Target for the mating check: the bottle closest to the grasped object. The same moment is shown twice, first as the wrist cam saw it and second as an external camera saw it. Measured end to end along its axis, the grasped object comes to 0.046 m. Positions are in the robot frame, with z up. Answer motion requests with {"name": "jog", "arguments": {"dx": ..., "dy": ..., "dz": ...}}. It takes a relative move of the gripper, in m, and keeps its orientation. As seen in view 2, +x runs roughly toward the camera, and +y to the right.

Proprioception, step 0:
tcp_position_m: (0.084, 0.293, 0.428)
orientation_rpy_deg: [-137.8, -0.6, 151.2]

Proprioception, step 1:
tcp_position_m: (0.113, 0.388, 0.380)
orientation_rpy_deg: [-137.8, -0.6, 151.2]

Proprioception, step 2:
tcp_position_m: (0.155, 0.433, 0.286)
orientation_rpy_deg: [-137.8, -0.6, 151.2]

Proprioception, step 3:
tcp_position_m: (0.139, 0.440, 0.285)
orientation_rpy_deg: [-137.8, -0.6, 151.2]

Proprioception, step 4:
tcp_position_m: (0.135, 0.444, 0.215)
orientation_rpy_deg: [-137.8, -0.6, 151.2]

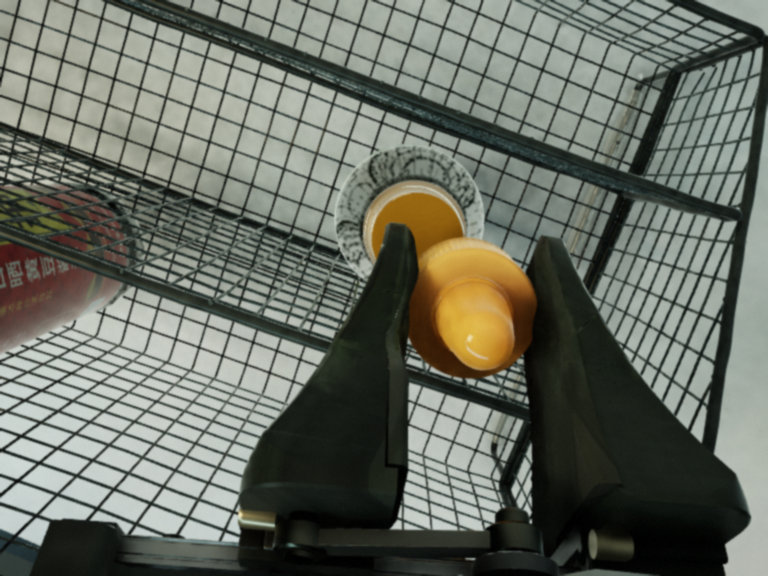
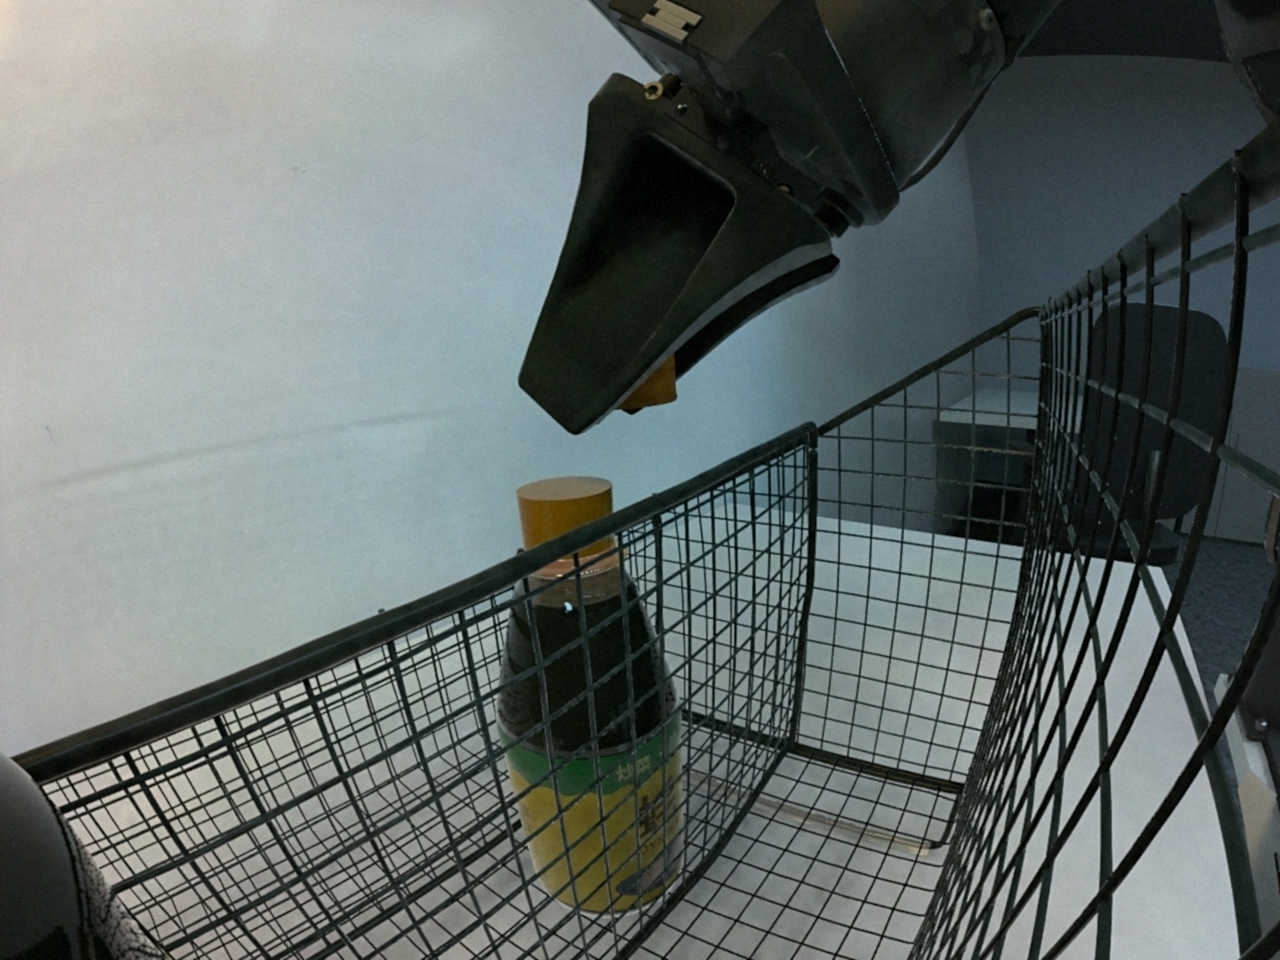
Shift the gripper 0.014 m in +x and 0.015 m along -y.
{"name": "jog", "arguments": {"dx": 0.014, "dy": -0.015, "dz": 0.000}}
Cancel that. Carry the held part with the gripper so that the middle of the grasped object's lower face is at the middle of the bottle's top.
{"name": "jog", "arguments": {"dx": 0.005, "dy": -0.016, "dz": -0.020}}
